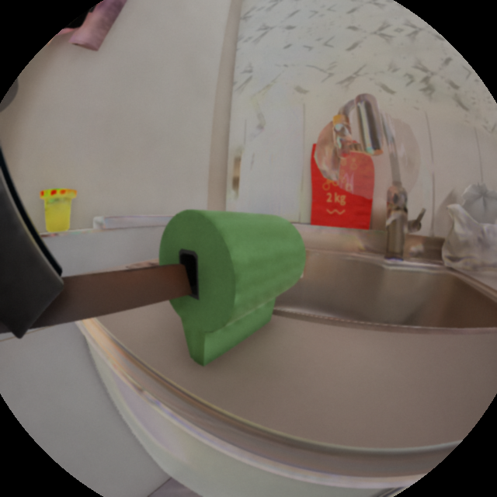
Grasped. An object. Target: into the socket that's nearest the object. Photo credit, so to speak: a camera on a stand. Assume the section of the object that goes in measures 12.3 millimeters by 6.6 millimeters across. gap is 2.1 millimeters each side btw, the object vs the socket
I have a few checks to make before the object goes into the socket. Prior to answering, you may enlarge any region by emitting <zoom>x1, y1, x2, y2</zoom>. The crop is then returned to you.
<zoom>50, 180, 240, 370</zoom>
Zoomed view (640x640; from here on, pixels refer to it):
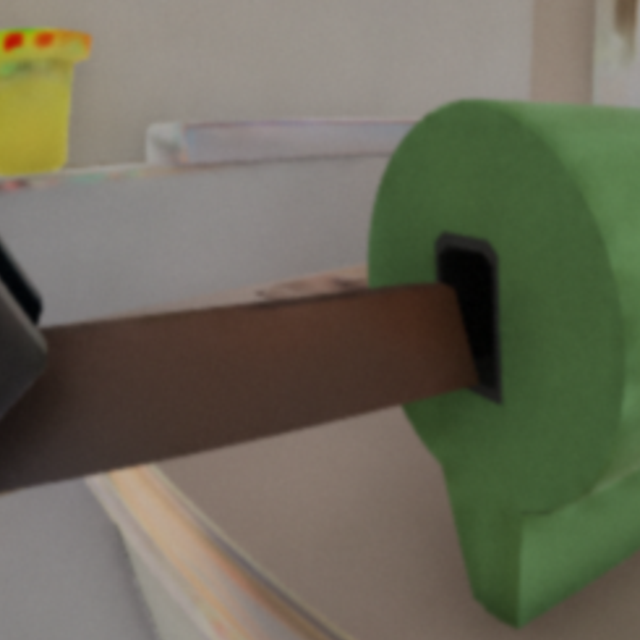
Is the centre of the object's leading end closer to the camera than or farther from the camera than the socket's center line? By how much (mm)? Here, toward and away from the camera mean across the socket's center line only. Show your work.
Leading end at (465, 332), socket at (466, 315)
Gap along the axis ≈ 3.2 mm
Pushed straight in, it lands at (487, 327)
Its miss has a component of 17.6 px closer to the camera
Scale that way ≈ 4.76 px/mm
Offset = 17.6 / 4.76 = 3.7 mm
Answer: 3.7 mm closer
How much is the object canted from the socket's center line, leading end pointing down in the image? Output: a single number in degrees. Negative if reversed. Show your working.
Leading end at (465, 332)
30 mm back along its center line: (212, 380)
If it were straight, that would be at (214, 393)
The difference has a component of 13.2 px up in the image
At about 11.12 px/mm, that's 13.2 / 11.12 = 1.2 mm
Its tail end leans asin(1.2 / 30) = 2° that way, so its leading end points down in the image
Answer: +2
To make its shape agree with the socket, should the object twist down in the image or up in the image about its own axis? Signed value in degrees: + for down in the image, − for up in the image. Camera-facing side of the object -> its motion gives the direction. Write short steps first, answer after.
Across its leading end, its midline runs from (452, 281) to (479, 384)
Matched to the socket, that would run from (465, 280) to (466, 382)
So it's rolled about 25° up in the image
Answer: +25
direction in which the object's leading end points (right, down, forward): [0.60, -0.06, 0.80]
